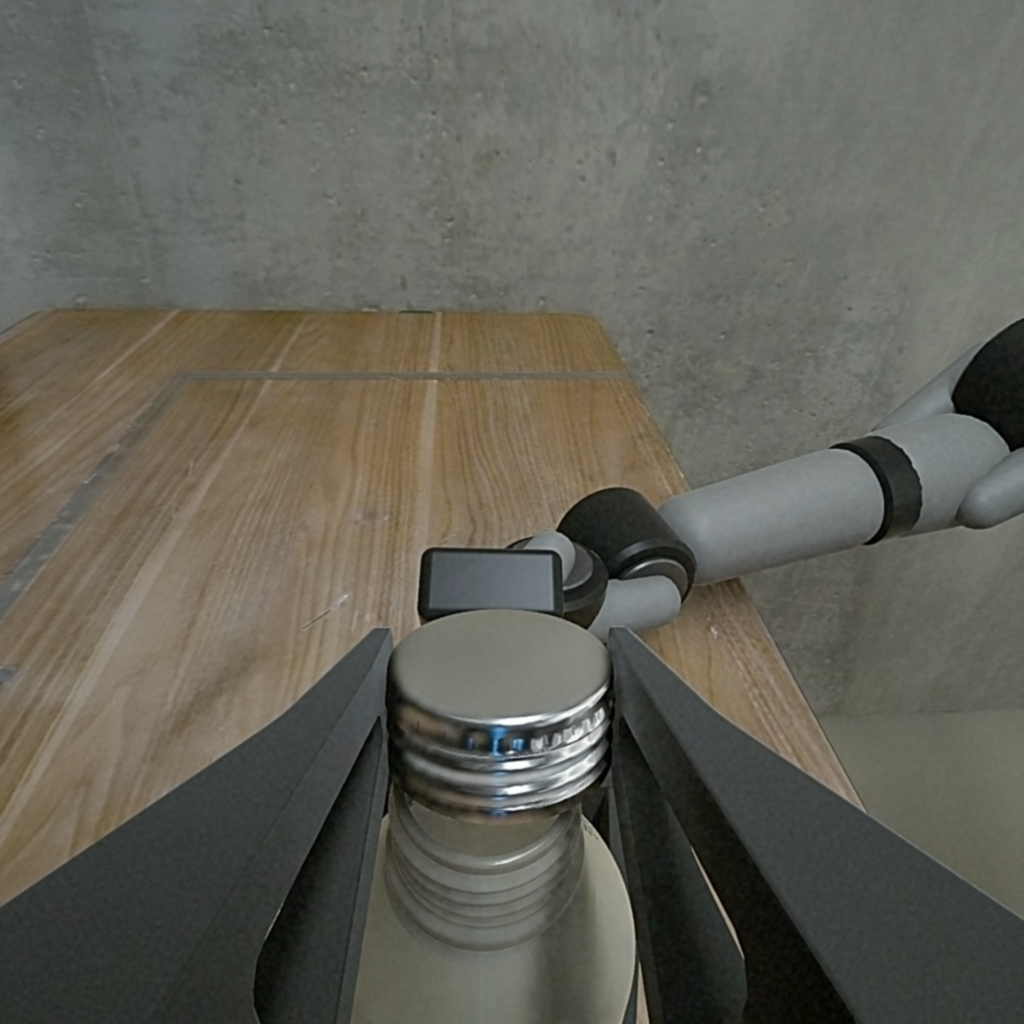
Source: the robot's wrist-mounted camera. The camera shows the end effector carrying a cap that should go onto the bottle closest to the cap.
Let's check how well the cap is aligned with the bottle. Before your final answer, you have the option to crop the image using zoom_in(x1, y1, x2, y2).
zoom_in(280, 560, 640, 920)
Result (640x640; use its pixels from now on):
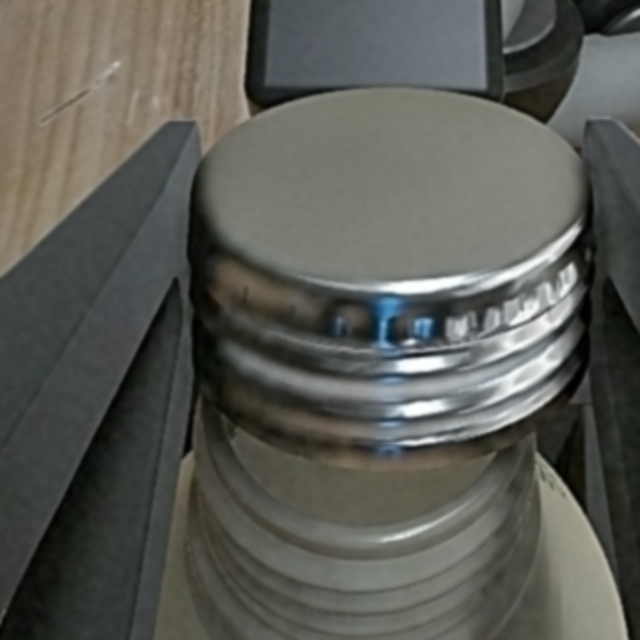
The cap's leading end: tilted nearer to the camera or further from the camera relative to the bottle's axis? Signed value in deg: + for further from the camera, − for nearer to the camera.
-17.0
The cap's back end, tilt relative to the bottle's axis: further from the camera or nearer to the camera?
further
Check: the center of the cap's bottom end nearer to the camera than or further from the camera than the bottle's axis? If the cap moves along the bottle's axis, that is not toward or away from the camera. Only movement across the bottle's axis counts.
further
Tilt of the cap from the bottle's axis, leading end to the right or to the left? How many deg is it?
1.3° right
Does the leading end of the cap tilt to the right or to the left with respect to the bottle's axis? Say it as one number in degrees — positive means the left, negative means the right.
-1.3
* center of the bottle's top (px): (367, 380)
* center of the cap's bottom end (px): (391, 324)
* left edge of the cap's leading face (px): (192, 324)
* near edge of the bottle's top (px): (361, 547)
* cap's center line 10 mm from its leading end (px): (391, 234)
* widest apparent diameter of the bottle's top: 335 px
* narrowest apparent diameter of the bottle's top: 296 px
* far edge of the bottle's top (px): (372, 247)
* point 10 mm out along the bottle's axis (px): (368, 316)
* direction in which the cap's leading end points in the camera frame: [-0.01, 0.96, 0.29]
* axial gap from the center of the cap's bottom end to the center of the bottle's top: 7.4 mm
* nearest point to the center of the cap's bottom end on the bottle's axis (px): (368, 333)
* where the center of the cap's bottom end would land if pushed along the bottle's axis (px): (389, 371)
